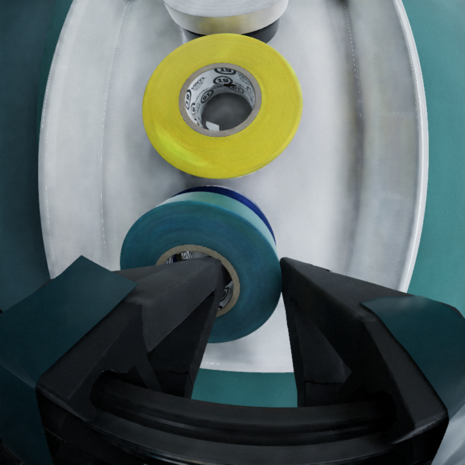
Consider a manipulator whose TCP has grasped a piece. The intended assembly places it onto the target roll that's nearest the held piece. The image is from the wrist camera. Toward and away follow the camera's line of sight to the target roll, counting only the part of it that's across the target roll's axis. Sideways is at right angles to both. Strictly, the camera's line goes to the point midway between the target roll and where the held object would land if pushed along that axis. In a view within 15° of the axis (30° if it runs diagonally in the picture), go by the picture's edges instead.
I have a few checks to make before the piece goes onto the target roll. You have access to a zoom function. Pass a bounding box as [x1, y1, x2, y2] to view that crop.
[70, 160, 300, 390]
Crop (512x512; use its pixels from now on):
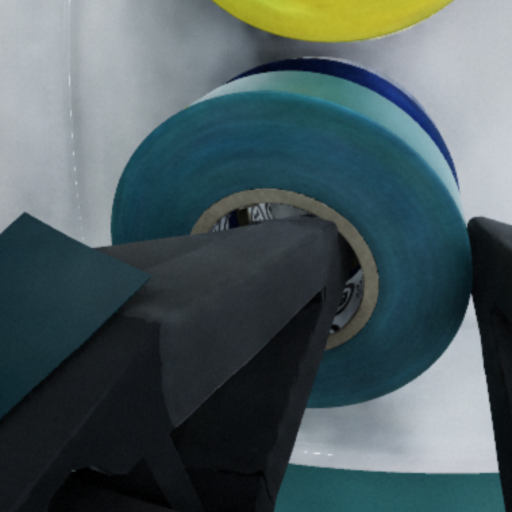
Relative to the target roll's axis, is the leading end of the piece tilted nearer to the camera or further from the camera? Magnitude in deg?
Nearer, 8°
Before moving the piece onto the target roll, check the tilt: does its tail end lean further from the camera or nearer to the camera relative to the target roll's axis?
Further
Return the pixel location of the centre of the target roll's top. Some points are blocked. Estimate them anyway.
(307, 212)
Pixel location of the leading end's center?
(298, 233)
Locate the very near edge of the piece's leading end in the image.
(374, 91)
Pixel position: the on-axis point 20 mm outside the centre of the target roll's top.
(292, 241)
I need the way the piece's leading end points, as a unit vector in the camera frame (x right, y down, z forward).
[0.09, -0.35, 0.93]
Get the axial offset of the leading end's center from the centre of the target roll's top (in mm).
15 mm
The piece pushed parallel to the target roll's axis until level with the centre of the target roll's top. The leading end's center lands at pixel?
(309, 212)
